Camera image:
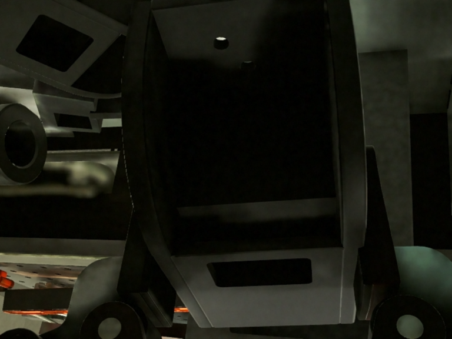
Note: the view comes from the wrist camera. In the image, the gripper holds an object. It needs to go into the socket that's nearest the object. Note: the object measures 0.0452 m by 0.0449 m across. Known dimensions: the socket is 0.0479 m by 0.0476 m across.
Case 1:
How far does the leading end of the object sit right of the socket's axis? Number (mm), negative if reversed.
-6.2
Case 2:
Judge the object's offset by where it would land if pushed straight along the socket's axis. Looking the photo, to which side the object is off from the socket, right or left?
Left
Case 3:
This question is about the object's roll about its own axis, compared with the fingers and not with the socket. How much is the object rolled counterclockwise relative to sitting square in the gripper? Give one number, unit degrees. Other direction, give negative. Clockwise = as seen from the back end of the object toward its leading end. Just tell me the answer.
0.8
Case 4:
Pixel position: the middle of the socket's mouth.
(303, 265)
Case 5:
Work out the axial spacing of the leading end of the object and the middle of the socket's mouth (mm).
20.7
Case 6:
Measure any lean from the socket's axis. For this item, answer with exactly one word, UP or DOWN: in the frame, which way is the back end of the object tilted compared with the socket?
UP
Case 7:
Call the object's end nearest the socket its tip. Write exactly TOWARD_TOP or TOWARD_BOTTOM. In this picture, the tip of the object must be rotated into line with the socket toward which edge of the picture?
TOWARD_TOP
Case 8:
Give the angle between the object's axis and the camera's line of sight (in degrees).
24.5
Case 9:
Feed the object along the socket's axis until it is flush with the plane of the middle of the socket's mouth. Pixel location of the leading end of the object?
(285, 270)
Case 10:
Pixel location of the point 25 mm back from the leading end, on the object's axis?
(265, 216)
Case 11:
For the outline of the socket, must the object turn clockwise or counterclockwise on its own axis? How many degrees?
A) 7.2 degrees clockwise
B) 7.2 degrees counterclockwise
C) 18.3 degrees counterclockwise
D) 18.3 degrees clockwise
A
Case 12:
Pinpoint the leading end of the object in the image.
(273, 254)
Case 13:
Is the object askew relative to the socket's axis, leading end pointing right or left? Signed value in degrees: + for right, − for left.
-7.0
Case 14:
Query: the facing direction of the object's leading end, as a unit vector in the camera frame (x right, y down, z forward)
[0.16, 0.54, 0.82]
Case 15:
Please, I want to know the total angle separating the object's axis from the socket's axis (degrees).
11.0
